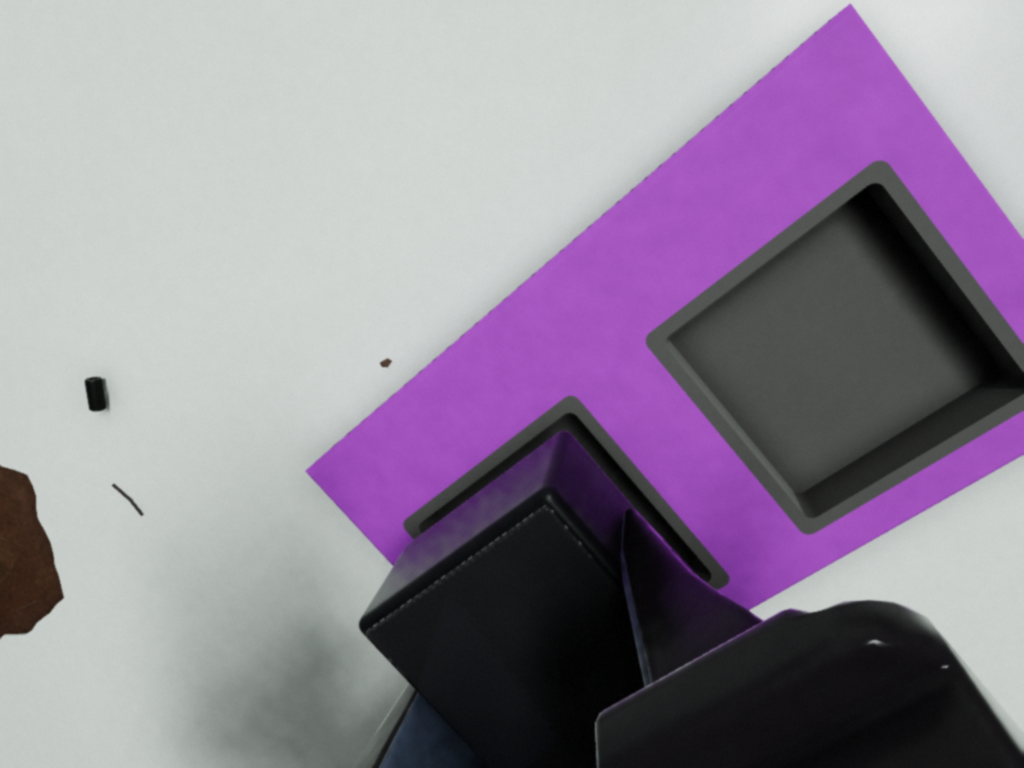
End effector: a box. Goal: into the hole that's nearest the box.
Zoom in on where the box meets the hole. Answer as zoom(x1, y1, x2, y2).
zoom(340, 228, 880, 768)
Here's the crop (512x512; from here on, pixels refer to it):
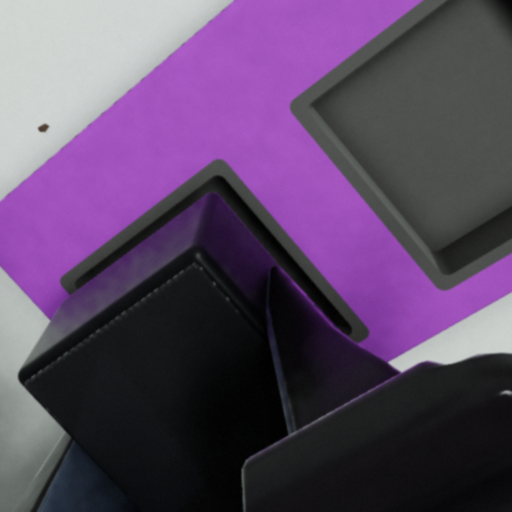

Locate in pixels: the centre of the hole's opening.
(209, 306)

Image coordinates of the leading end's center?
(203, 326)

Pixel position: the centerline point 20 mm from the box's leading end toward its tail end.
(192, 380)

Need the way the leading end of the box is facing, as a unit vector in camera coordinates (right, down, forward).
[0.17, -0.29, 0.94]

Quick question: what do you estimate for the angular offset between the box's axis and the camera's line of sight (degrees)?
33

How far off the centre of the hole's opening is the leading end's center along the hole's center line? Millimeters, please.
14 mm

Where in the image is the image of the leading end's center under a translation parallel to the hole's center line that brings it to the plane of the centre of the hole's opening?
(210, 294)

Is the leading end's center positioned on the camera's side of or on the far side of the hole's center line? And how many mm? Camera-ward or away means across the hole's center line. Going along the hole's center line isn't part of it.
3 mm to the camera's side

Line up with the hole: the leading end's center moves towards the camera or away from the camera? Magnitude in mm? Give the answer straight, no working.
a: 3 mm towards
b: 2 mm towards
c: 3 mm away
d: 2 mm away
c
